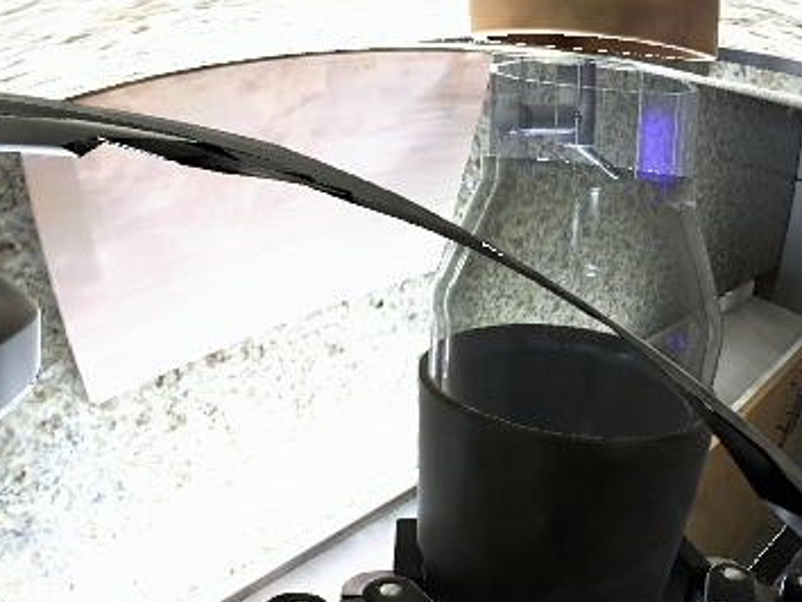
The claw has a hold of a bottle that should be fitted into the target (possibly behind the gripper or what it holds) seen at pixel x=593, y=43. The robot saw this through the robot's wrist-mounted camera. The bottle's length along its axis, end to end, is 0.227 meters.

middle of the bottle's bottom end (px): (593, 76)
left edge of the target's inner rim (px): (483, 39)
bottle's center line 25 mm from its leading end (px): (587, 196)
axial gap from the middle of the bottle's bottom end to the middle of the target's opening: 7 mm
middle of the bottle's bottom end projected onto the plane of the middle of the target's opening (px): (593, 44)

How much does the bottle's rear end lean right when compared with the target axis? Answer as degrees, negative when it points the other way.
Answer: 0

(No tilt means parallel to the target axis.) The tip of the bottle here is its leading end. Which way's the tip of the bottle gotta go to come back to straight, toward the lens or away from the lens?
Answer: Toward

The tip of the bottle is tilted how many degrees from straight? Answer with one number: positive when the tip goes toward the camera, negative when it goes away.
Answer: -7°

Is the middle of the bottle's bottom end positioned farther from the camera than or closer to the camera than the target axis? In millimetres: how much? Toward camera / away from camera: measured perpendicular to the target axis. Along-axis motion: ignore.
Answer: Unclear from this view: probably between 8 mm closer and 22 mm farther. I'd look again from closer, or from another side.

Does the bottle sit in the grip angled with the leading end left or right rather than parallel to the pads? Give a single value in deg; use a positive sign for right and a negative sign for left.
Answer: 1
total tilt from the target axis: 7°
